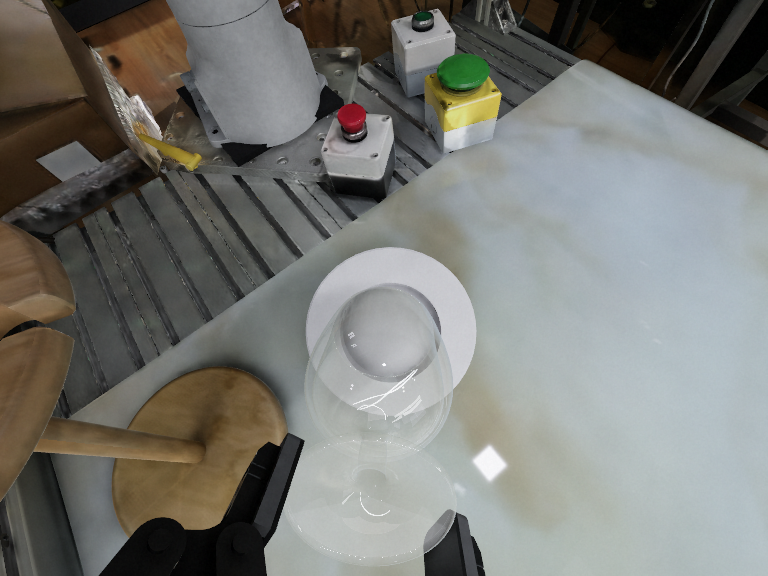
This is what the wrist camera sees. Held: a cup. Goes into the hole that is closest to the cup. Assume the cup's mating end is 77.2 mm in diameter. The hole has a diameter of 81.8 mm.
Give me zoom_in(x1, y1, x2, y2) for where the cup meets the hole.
zoom_in(220, 230, 560, 570)
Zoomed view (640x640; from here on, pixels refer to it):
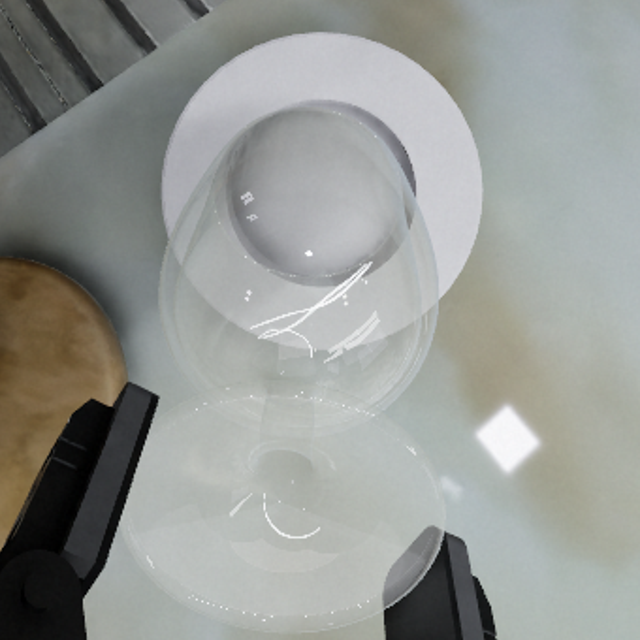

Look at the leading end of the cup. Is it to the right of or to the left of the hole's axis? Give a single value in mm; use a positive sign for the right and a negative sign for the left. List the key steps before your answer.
Leading end at x=307, y=196, hole at x=321, y=194
Gap along the axis ≈ 34.2 mm
Pushed straight in, it lands at x=309, y=179
Its miss has a component of 12.0 px to the left
Scale that way ≈ 2.33 px/mm
Offset = 12.0 / 2.33 = 5.2 mm
Final answer: -5.2

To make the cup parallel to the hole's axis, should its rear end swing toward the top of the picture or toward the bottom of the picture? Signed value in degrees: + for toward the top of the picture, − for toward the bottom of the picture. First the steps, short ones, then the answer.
Leading end at x=307, y=196
50 mm back along its center line: x=301, y=269
If it were straight, that would be at x=303, y=229
The difference has a component of 41.6 px toward the bottom of the picture
At about 3.15 px/mm, that's 41.6 / 3.15 = 13.2 mm
Its rear end leans asin(13.2 / 50) = 15° that way, so its leading end points toward the top of the picture
Final answer: 15

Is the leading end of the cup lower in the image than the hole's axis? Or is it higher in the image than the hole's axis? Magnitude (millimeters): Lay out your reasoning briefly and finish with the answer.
Leading end at x=307, y=196, hole at x=321, y=194
Gap along the axis ≈ 34.2 mm
Pushed straight in, it lands at x=309, y=179
Its miss has a component of 14.5 px toward the top of the picture
Scale that way ≈ 2.3 px/mm
Offset = 14.5 / 2.3 = 6.3 mm
Final answer: 6.3 mm higher

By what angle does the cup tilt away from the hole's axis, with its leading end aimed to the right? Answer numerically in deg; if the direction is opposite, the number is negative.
1
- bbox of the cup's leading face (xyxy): [211, 105, 403, 278]
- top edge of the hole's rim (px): x=321, y=99
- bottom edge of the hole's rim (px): x=320, y=287
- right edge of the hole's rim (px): x=416, y=194
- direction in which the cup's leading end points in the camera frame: [0.04, -0.34, 0.94]
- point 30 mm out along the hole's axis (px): x=320, y=210
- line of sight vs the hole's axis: 12°
